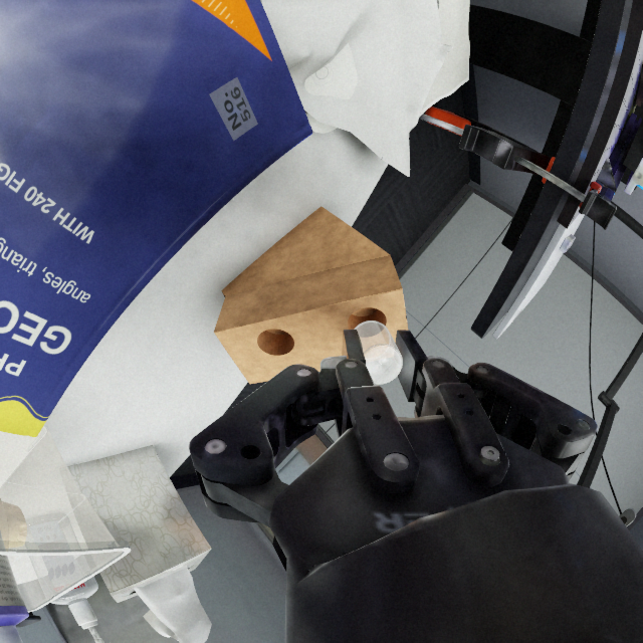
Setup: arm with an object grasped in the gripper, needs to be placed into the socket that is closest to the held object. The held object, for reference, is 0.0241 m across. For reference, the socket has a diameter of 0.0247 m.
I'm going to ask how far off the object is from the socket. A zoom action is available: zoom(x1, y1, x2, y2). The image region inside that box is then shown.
zoom(290, 280, 450, 440)
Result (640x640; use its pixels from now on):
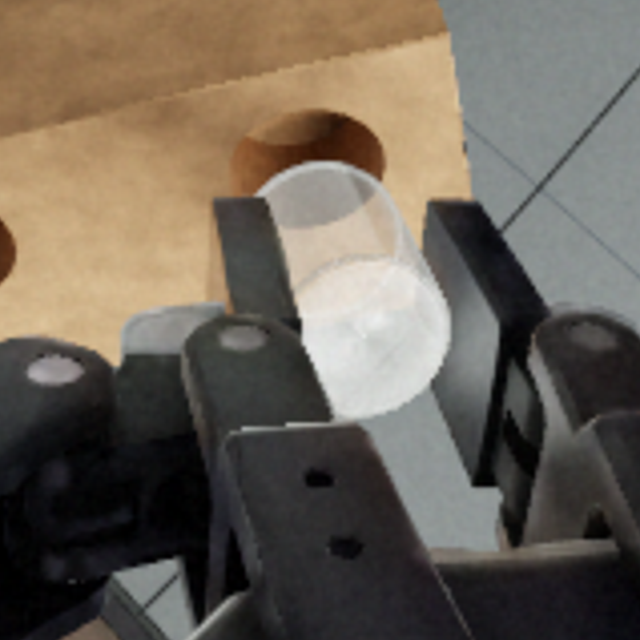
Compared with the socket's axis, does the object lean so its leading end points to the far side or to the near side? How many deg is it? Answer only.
far side, 24.2°
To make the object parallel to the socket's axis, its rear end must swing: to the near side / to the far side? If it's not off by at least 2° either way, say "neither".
far side
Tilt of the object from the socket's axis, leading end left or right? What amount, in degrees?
left, 5.3°
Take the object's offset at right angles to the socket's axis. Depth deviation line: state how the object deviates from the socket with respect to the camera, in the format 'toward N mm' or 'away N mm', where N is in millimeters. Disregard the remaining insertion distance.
toward 2.2 mm
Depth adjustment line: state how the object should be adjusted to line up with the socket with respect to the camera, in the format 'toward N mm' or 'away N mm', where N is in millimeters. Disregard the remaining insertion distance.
away 2.2 mm
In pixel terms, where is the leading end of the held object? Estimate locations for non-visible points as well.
(320, 241)
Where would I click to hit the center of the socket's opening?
(306, 171)
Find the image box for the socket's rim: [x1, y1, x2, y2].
[227, 109, 385, 228]
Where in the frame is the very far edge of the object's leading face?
(336, 315)
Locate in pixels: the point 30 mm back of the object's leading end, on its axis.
(357, 324)
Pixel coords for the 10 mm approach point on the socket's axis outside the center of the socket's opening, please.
(314, 216)
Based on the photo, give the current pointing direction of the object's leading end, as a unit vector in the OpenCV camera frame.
[-0.01, -0.29, 0.96]
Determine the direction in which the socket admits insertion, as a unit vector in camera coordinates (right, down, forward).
[-0.01, -0.66, 0.75]
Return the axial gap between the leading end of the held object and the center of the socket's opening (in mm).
17.5 mm
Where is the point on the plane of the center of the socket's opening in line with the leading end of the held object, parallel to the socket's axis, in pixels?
(307, 161)
